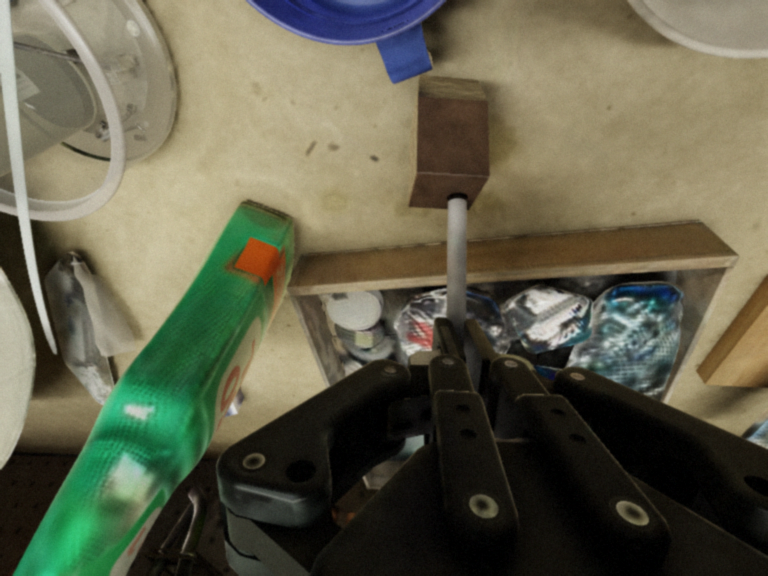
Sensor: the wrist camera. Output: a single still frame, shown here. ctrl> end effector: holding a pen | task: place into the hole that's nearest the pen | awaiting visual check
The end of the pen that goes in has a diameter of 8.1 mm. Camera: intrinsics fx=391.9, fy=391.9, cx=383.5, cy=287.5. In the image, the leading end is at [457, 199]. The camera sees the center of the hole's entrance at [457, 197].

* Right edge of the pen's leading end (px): [466, 199]
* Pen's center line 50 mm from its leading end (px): [456, 312]
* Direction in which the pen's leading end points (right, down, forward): [0.04, -0.98, 0.19]
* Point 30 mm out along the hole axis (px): [457, 262]
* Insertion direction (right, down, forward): [0.04, -0.97, 0.22]
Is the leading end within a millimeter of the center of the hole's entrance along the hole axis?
Yes
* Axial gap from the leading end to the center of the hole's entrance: 1 mm
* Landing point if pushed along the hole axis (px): [457, 197]
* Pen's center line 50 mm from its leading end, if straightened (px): [457, 311]
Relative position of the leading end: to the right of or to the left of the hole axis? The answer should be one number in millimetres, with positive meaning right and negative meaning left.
0
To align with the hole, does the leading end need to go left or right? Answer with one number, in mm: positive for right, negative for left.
0
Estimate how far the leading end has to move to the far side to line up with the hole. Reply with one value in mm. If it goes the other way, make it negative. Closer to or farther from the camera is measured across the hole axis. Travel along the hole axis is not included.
0
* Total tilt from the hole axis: 2.2 deg
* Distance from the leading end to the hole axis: 0 mm
